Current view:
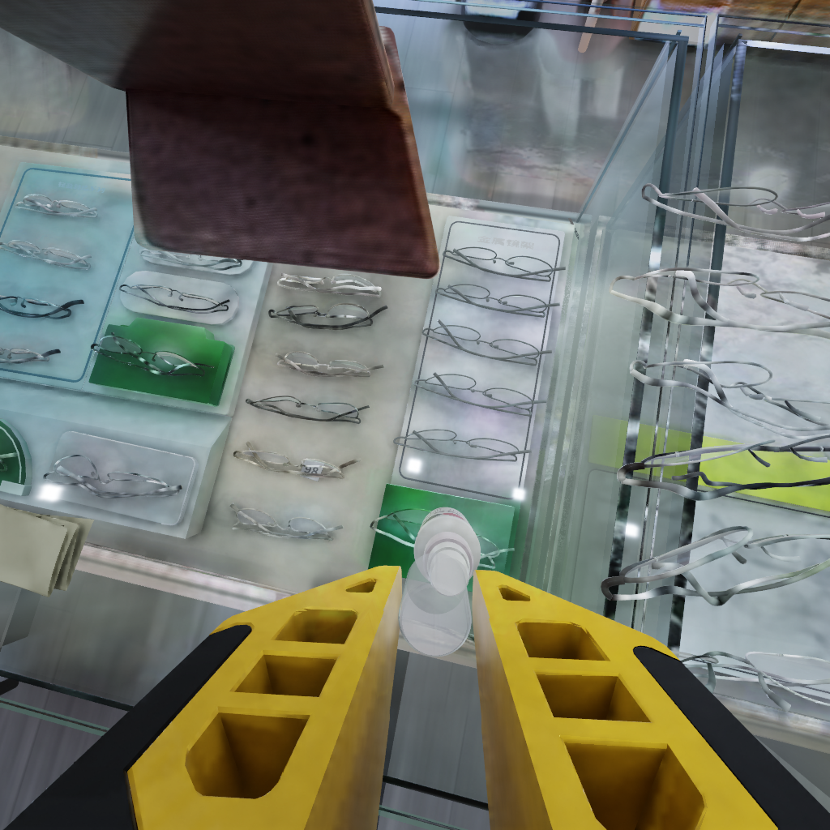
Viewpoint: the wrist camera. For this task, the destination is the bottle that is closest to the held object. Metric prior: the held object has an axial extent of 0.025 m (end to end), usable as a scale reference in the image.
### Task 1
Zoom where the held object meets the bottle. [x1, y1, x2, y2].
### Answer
[390, 520, 520, 650]
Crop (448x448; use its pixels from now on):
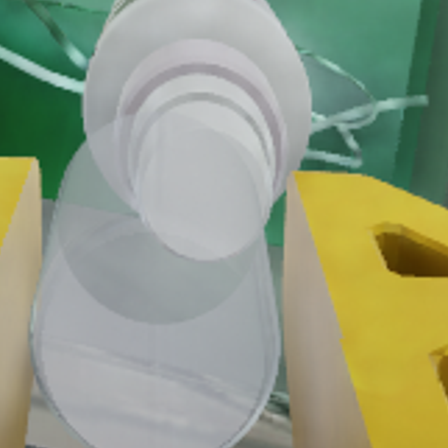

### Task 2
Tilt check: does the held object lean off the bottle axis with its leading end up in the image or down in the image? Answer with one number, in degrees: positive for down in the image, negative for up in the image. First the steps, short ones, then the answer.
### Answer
Leading end at (158,216)
20 mm back along its center line: (154,316)
If it were straight, that would be at (154,294)
The difference has a component of 21.7 px down in the image
At about 16.33 px/mm, that's 21.7 / 16.33 = 1.3 mm
Its tail end leans asin(1.3 / 20) = 4° that way, so its leading end points up in the image
=> -4

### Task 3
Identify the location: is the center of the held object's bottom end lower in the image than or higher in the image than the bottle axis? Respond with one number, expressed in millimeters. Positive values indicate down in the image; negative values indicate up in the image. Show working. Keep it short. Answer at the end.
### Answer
Leading end at (158,216), bottle at (204,194)
Gap along the axis ≈ 18.2 mm
Pushed straight on, it lands at (160,167)
Its miss has a component of 26.4 px up in the image
Scale that way ≈ 11.4 px/mm
Offset = 26.4 / 11.4 = 2.3 mm
=> -2.3
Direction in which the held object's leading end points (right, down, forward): [0.06, 0.09, 0.99]
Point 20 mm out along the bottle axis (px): (209,255)
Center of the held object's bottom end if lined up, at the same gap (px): (209,248)
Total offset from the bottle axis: 4.6 mm
